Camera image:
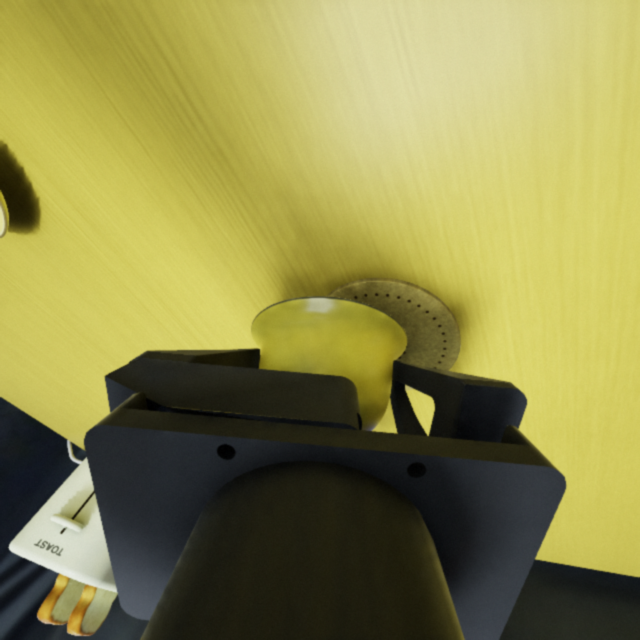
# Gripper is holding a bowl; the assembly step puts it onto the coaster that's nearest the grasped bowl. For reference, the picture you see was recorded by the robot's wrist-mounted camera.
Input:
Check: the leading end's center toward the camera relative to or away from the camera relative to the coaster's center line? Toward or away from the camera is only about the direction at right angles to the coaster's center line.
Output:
Toward

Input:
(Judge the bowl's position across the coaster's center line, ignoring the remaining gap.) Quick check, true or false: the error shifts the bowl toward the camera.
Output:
True

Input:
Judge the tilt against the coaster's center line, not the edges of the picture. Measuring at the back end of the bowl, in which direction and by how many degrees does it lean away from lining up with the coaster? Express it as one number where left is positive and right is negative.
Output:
-12°

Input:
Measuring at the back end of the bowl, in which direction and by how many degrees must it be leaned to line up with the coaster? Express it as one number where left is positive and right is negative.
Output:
+12°

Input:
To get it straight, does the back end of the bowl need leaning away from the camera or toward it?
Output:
Toward the camera

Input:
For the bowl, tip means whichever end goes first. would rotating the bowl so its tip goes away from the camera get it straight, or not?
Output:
yes

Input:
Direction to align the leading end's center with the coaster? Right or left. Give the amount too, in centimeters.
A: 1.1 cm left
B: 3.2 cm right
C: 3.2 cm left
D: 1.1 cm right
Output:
B

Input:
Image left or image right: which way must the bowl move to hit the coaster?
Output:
Image right
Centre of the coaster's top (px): (379, 345)
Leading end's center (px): (327, 341)
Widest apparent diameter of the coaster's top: 152 px
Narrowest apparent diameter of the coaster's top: 109 px
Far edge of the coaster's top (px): (364, 388)
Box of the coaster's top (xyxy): [309, 281, 460, 392]
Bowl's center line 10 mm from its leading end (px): (326, 356)
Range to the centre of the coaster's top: 18.4 cm
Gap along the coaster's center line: 1.8 cm
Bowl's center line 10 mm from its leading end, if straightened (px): (323, 353)
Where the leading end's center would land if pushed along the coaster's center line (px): (334, 322)
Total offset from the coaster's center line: 3.3 cm
